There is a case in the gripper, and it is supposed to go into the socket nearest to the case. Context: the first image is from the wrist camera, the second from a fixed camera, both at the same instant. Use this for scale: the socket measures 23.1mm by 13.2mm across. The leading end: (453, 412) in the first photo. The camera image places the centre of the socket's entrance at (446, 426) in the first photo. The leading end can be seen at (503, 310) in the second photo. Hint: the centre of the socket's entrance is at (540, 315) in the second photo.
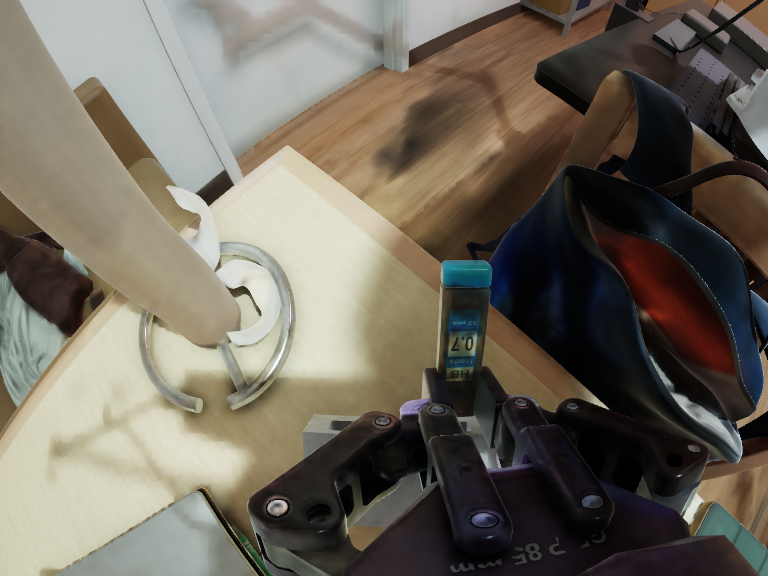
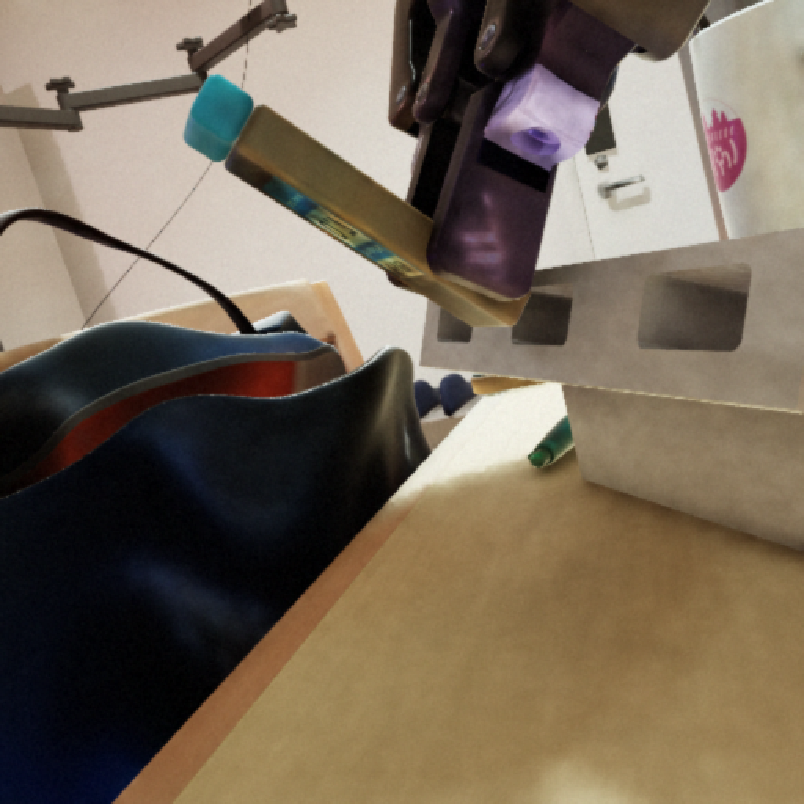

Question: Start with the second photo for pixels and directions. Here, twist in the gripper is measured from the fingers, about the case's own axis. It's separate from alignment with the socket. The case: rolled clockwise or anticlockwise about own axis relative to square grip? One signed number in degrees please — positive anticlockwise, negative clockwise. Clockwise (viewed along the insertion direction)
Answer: -1
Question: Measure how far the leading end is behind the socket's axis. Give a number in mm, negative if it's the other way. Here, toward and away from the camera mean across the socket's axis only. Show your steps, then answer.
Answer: The second photo: leading end at (503, 310), socket at (540, 315)
The first photo: leading end at (453, 412), socket at (446, 426)
Let g be the gap along the axis, d the offset away from the second photo's camera, and s the offset downward in the second photo
s ≈ 0.2 mm
In the second photo it looks 8.2 mm out along the axis: 0.85 g + 0.52 d = 8.2
In the first photo it looks 3.3 mm across the axis (right is positive): 1.0 d - 0.04 s = 3.3
Solving: g = 7.6 mm, d = 3.3 mm
Answer: 3.3
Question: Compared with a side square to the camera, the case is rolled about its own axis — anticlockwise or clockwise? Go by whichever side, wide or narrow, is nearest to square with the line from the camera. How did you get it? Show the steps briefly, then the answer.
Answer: Across its leading end, its midline runs from (493, 329) to (512, 292)
Square to the camera, that would run from (491, 328) to (515, 292)
So it's rolled about 18° anticlockwise
Answer: Anticlockwise
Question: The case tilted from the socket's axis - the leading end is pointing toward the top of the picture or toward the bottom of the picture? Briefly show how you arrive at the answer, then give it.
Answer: Leading end at (503, 310)
50 mm back along its center line: (309, 182)
If it were straight, that would be at (279, 273)
The difference has a component of 96.1 px toward the top of the picture
At about 5.23 px/mm, that's 96.1 / 5.23 = 18.4 mm
Its rear end leans asin(18.4 / 50) = 22° that way, so its leading end points toward the bottom of the picture
Answer: Down
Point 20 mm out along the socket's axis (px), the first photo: (448, 387)
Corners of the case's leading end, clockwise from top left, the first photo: (432, 406), (471, 405), (475, 417), (434, 419)
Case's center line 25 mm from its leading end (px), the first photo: (458, 369)
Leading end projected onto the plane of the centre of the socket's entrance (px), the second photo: (532, 315)
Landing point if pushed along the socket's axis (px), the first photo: (452, 426)
